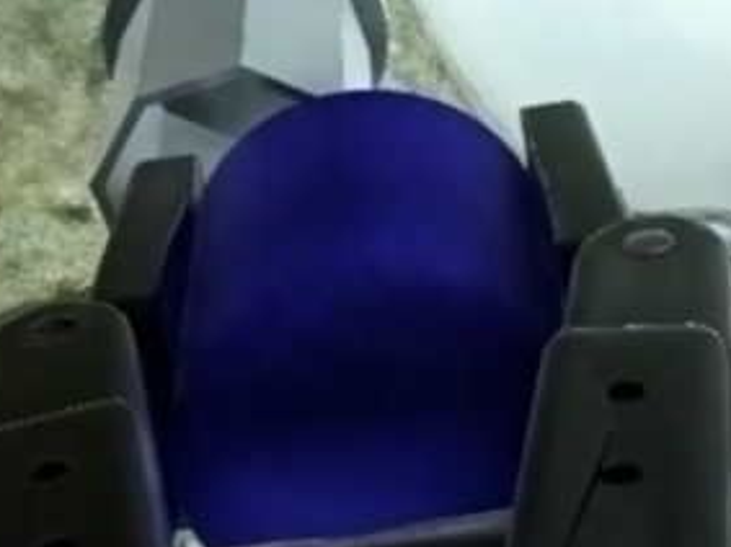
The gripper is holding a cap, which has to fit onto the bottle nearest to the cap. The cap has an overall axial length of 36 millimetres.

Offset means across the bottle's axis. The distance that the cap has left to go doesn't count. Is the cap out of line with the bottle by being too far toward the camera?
No
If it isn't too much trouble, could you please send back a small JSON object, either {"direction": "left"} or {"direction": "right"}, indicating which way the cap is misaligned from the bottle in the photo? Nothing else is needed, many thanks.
{"direction": "right"}
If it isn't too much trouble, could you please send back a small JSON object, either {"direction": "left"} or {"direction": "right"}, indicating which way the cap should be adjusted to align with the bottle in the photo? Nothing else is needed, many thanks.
{"direction": "left"}
